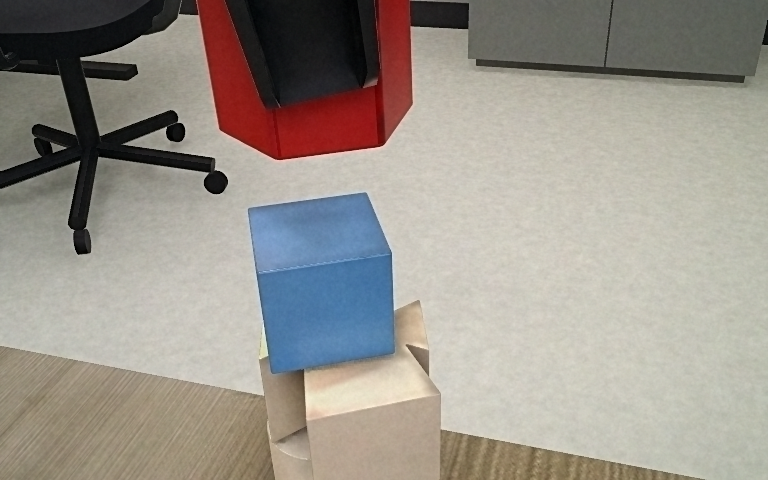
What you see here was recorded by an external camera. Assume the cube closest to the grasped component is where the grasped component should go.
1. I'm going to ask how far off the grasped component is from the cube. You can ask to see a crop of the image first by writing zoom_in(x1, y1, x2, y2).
zoom_in(200, 30, 520, 350)
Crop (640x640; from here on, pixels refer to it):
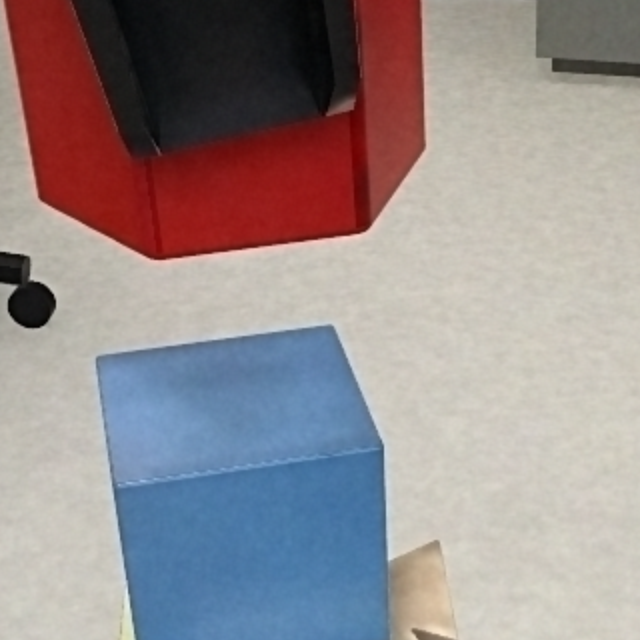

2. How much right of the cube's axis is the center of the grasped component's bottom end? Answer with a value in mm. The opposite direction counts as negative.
2.9

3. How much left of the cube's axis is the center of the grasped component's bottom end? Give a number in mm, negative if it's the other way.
-2.9

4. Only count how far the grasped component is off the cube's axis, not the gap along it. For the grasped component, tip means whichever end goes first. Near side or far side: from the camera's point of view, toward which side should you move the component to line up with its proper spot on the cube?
Near side

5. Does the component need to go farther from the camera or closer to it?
Closer to the camera, by 7.8 mm.
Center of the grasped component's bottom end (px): (236,176)
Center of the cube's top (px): (231,397)
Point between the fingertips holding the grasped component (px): (210,48)
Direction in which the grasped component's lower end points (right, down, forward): [0.05, 0.85, 0.53]
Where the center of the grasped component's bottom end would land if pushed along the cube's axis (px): (252,362)
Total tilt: 1°
